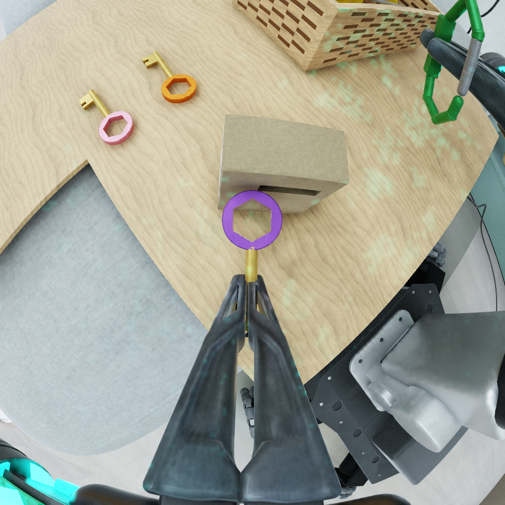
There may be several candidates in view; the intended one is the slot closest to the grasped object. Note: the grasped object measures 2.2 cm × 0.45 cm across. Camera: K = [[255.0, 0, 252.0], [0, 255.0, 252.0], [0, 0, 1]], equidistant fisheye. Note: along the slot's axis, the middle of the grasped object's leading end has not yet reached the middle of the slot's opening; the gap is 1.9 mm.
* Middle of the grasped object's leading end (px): (252, 191)
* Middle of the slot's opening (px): (289, 190)
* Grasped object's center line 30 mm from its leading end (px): (251, 271)
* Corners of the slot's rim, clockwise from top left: (260, 185), (321, 191), (314, 195), (256, 190)
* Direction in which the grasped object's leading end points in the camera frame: [0.02, -1.00, -0.05]
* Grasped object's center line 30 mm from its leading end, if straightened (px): (251, 272)
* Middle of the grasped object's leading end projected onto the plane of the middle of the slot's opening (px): (252, 186)
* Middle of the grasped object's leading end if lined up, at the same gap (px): (289, 195)
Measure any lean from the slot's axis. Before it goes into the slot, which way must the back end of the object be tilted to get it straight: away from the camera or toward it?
The back end must be tilted 7° toward the camera.
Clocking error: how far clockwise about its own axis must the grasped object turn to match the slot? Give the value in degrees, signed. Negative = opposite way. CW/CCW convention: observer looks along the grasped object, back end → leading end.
+10
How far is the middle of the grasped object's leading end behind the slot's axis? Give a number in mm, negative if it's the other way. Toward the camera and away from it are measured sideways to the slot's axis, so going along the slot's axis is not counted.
-4.9
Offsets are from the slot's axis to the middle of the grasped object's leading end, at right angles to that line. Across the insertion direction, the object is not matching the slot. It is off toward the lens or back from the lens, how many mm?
Toward the lens, 4.9 mm.
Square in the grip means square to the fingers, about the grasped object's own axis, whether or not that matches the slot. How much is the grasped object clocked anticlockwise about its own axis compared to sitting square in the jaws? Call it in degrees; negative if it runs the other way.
+1
